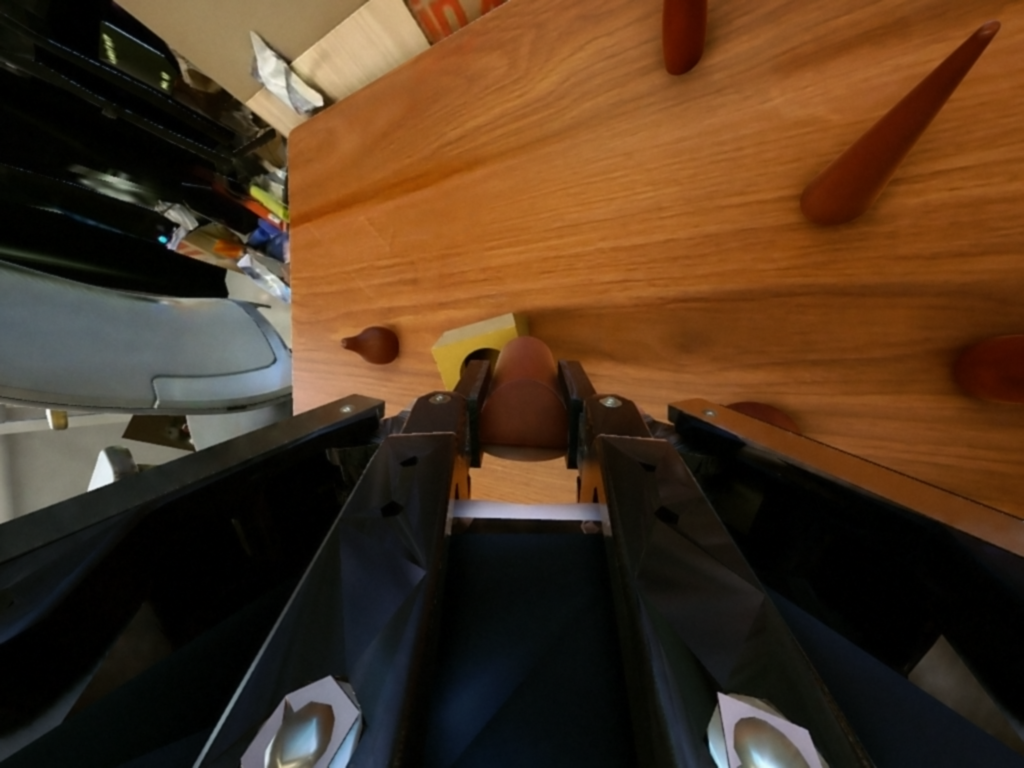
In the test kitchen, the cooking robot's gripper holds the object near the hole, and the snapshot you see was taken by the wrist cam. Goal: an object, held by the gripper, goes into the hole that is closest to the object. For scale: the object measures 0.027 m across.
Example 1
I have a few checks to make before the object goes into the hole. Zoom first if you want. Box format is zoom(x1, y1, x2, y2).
zoom(390, 270, 610, 490)
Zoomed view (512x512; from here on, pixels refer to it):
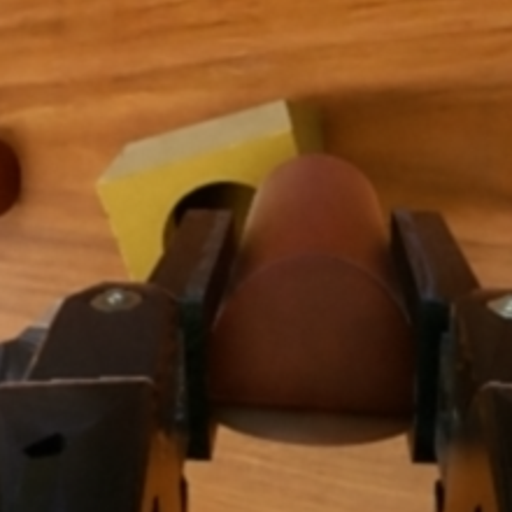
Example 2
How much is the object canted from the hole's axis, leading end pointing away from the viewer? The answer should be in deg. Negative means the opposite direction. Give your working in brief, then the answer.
Leading end at (315, 216)
50 mm back along its center line: (313, 313)
If it were straight, that would be at (342, 317)
The difference has a component of 5.4 px toward the viewer
At about 6.17 px/mm, that's 5.4 / 6.17 = 0.9 mm
Its back end leans asin(0.9 / 50) = 1° that way, so its leading end points away from the viewer
Answer: 1
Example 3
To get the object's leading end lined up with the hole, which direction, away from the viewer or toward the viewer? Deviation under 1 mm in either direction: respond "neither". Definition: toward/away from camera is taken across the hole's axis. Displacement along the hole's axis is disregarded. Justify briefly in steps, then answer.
Leading end at (315, 216), hole at (227, 244)
Gap along the axis ≈ 2.1 mm
Pushed straight in, it lands at (314, 213)
Its miss has a component of 24.3 px toward the viewer
Scale that way ≈ 4.43 px/mm
Offset = 24.3 / 4.43 = 5.5 mm
Answer: Away
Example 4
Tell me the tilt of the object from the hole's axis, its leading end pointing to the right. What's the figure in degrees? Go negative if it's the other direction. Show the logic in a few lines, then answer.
Leading end at (315, 216)
50 mm back along its center line: (313, 313)
If it were straight, that would be at (342, 317)
The difference has a component of 28.4 px to the left
At about 6.8 px/mm, that's 28.4 / 6.8 = 4.2 mm
Its back end leans asin(4.2 / 50) = 5° that way, so its leading end points to the right
Answer: 5
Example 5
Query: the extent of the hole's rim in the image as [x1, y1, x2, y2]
[162, 181, 291, 302]
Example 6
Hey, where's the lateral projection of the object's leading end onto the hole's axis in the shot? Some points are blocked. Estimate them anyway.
(226, 247)
